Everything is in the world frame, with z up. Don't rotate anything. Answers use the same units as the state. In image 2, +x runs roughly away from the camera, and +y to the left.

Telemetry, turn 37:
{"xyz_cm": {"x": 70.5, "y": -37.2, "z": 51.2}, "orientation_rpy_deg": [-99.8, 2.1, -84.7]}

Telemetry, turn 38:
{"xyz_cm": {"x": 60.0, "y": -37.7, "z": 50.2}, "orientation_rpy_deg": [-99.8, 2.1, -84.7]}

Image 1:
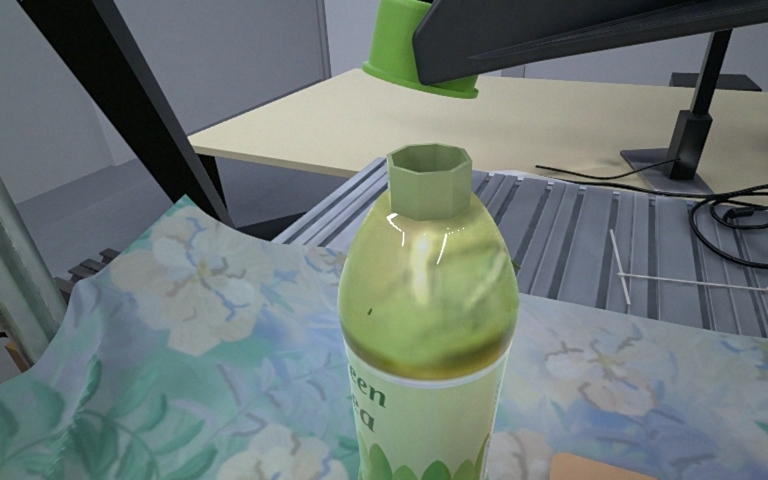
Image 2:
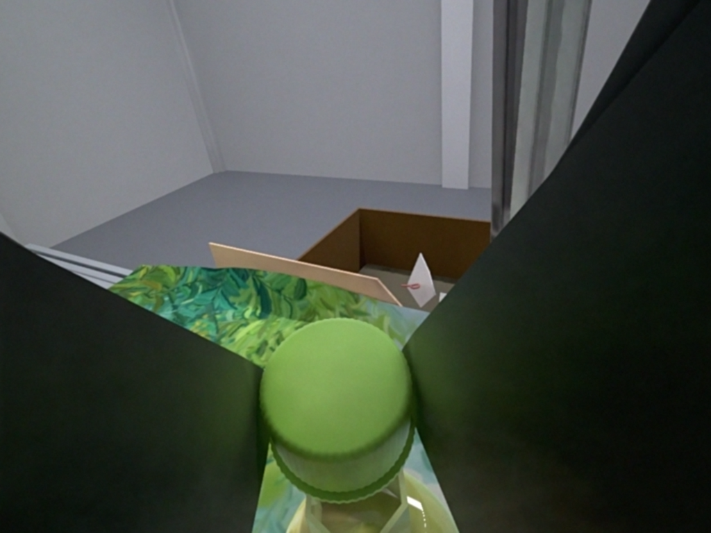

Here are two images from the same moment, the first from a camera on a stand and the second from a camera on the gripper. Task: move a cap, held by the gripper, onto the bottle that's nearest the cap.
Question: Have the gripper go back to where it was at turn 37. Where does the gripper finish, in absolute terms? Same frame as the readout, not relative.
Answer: {"x": 70.5, "y": -37.2, "z": 51.2}
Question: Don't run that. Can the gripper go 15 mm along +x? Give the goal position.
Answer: {"x": 61.5, "y": -37.7, "z": 50.2}
